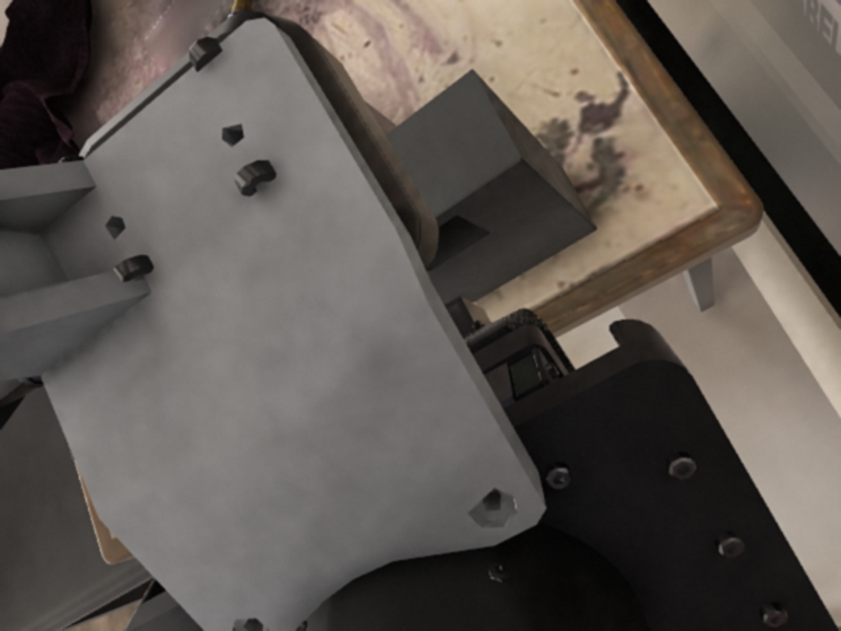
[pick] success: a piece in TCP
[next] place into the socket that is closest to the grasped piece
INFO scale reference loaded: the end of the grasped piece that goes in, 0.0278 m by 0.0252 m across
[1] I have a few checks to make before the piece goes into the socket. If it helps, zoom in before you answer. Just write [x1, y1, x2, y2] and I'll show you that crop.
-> [320, 150, 570, 400]
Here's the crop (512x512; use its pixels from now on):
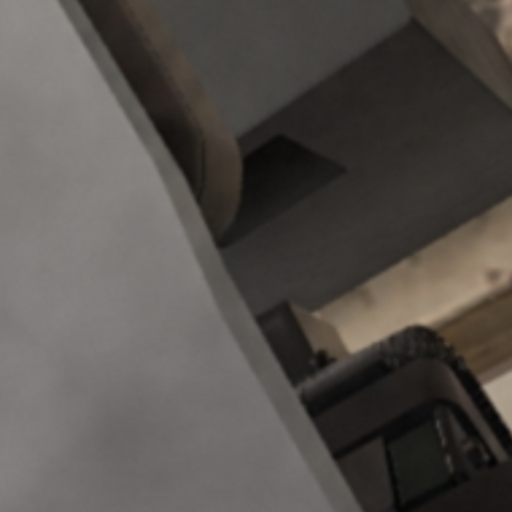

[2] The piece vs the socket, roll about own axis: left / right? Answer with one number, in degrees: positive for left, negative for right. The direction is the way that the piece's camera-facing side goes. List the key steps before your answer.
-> Across its leading end, its midline runs from (177, 386) to (311, 312)
Matched to the socket, that would run from (181, 387) to (308, 311)
So it's rolled about 8° right
Answer: -8

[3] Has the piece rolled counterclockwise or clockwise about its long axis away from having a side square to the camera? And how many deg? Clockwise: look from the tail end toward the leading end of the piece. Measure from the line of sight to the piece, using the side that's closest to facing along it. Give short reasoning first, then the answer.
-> Across its leading end, its midline runs from (177, 386) to (311, 312)
Square to the camera, that would run from (172, 383) to (315, 316)
So it's rolled about 14° counterclockwise
Answer: 14° counterclockwise

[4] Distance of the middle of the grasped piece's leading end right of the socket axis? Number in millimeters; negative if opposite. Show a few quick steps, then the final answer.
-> Leading end at (243, 350), socket at (249, 196)
Gap along the axis ≈ 22.7 mm
Pushed straight in, it lands at (186, 225)
Its miss has a component of 70.3 px left
Scale that way ≈ 6.23 px/mm
Offset = 70.3 / 6.23 = 11.3 mm
Answer: -11.3

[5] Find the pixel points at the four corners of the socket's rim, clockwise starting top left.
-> (141, 224), (279, 133), (349, 169), (224, 248)

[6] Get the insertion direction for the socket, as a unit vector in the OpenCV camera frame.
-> [-0.40, -0.88, 0.27]
